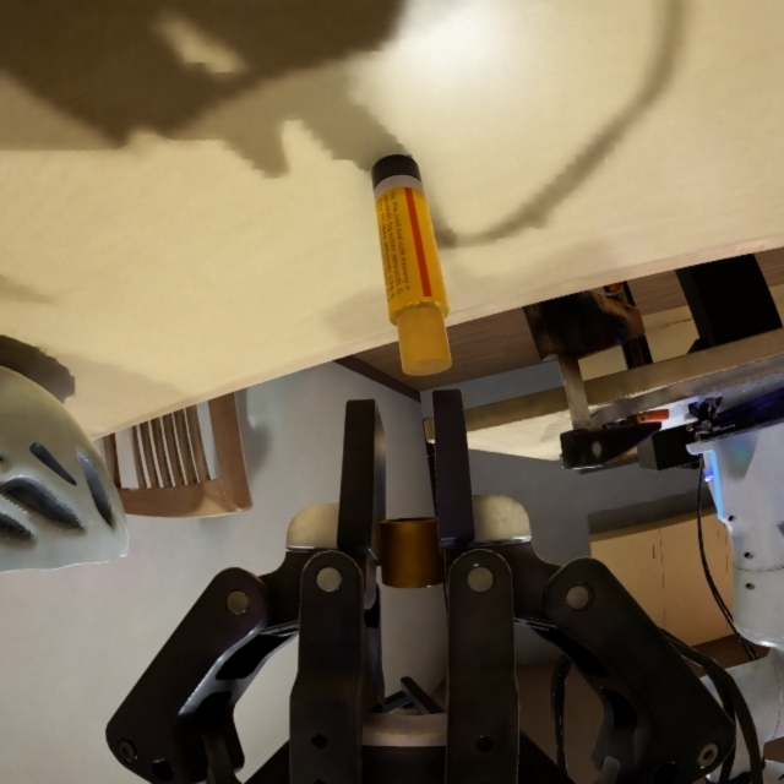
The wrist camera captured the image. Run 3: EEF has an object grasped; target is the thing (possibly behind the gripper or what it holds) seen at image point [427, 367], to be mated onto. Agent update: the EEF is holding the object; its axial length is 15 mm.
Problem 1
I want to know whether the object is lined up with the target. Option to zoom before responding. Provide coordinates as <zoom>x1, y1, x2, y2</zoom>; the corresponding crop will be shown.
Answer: <zoom>240, 300, 590, 650</zoom>
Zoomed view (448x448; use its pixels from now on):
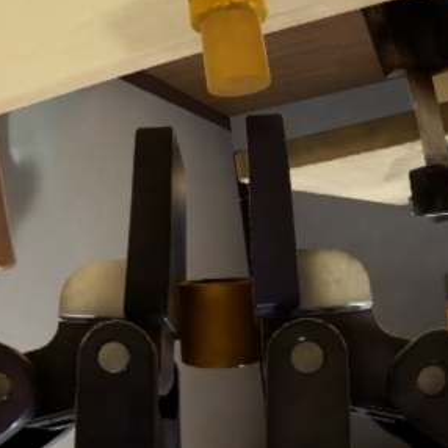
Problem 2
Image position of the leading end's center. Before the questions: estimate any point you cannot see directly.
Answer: [218, 280]
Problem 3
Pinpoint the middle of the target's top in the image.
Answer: [239, 86]
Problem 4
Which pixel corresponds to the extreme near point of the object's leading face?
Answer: [217, 283]
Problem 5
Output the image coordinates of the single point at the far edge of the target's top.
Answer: [239, 95]
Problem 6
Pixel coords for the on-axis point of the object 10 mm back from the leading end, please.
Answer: [221, 332]
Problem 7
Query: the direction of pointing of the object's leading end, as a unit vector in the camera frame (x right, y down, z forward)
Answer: [-0.04, -0.97, 0.26]
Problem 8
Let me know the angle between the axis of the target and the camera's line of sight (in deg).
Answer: 72
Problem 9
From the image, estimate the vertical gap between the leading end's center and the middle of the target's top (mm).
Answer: 34.2
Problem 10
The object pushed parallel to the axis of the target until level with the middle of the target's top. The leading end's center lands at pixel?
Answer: [197, 104]
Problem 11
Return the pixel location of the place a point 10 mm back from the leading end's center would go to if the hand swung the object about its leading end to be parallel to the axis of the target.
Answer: [224, 332]
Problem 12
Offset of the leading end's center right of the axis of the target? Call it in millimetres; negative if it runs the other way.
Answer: -8.3
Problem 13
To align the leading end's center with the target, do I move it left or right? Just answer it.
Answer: Right
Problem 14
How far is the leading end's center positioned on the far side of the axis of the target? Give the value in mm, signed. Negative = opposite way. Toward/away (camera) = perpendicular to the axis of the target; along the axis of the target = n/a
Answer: 8.0
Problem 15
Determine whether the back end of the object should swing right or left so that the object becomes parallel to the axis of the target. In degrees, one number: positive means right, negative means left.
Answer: 4
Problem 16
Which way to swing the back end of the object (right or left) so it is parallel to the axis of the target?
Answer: Right
